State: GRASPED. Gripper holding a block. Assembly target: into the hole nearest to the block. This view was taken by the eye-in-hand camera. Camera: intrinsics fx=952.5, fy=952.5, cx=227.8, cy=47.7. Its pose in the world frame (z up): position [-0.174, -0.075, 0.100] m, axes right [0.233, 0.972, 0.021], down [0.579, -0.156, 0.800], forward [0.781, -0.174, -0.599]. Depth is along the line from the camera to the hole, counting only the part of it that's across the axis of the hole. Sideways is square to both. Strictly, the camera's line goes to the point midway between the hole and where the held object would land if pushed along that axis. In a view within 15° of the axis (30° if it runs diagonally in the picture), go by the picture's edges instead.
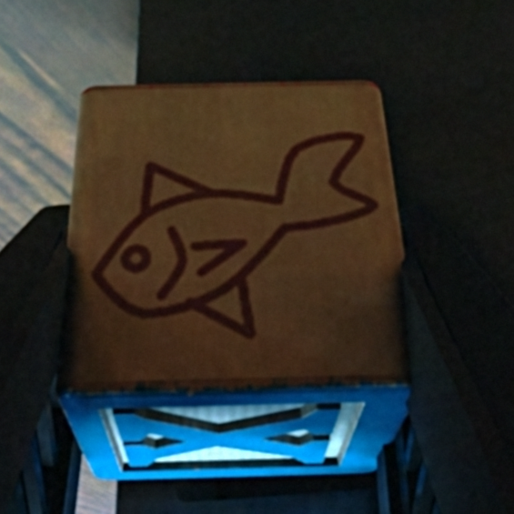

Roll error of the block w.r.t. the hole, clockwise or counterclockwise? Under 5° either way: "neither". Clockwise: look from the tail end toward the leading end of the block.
neither
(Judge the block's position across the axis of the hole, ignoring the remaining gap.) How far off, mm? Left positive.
7.1 mm
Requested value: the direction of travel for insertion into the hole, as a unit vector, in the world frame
[1.00, 0.00, 0.00]
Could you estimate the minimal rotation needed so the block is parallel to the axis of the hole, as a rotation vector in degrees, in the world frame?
[0, 0, 14]
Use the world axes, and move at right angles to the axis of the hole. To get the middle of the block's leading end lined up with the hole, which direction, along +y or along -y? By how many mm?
8.1 mm +y
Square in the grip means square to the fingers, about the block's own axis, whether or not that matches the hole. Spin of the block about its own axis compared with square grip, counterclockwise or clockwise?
counterclockwise
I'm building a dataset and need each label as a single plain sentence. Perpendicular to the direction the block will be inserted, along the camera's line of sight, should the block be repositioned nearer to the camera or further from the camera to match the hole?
It should be repositioned nearer to the camera.
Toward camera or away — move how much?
3.9 mm toward the camera.
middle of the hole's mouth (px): (309, 345)
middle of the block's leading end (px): (232, 336)
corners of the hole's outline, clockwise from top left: (179, 236), (426, 205), (470, 481), (176, 503)
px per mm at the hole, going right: 8.7
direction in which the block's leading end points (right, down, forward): [0.00, 0.60, 0.80]
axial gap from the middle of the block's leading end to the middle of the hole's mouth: 4.4 mm
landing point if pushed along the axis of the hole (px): (241, 349)
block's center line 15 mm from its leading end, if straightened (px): (198, 286)
